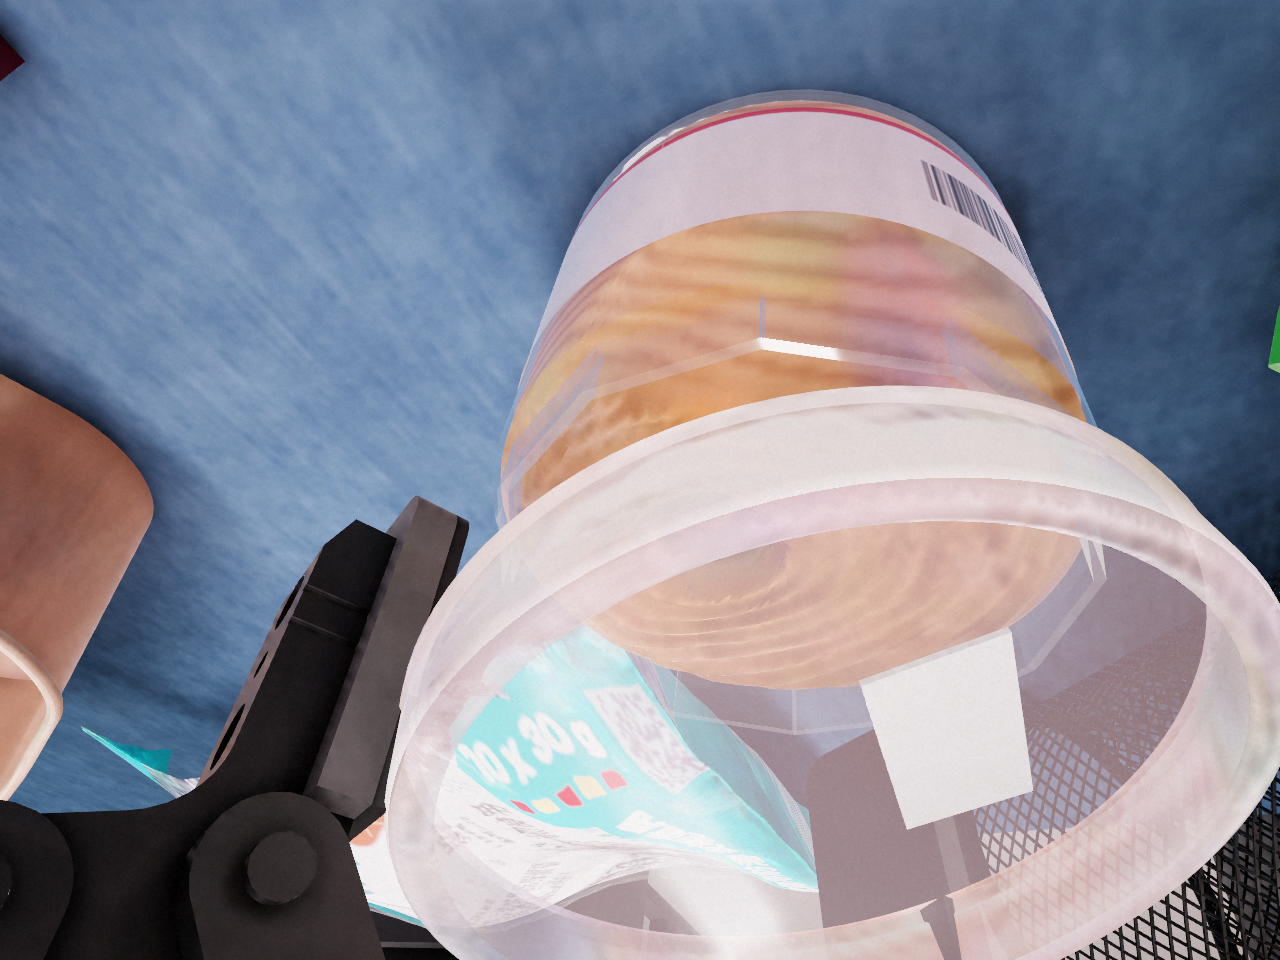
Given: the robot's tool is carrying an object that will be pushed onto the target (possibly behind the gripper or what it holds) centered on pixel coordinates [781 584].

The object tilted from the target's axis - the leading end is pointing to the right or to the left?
left
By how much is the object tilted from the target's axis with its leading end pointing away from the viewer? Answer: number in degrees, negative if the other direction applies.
8.3
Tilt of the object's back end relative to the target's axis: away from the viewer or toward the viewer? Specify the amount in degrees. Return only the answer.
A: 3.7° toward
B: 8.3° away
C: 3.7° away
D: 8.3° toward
D
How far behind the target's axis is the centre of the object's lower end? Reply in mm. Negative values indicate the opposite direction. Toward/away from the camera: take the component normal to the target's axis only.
-4
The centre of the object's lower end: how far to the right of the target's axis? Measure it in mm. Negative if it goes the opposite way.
3
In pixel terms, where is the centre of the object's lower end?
[810, 739]
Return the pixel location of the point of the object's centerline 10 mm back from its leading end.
[835, 824]
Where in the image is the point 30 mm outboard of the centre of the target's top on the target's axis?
[782, 806]
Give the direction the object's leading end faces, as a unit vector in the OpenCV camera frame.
[-0.08, -0.57, 0.82]
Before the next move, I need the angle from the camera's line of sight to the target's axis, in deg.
51.3
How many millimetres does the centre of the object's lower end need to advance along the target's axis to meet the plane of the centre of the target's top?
24 mm
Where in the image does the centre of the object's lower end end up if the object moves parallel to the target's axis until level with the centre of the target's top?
[805, 563]
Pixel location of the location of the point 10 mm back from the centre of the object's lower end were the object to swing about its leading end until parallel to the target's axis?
[812, 833]
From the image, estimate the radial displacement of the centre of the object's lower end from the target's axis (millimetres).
5
